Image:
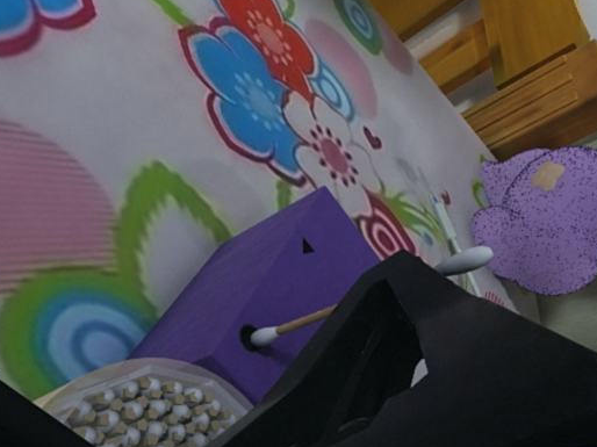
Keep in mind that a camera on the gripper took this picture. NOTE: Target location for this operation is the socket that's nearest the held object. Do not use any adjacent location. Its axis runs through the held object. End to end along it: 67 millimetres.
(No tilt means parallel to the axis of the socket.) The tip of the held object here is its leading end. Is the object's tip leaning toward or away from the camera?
It's leaning away from the camera.
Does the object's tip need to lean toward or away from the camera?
It needs to lean toward the camera.
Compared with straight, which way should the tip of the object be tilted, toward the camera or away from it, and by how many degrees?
Toward the camera, 5°
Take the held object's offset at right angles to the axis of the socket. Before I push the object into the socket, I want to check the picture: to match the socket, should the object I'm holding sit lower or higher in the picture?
higher
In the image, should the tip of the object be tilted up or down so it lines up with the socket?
down
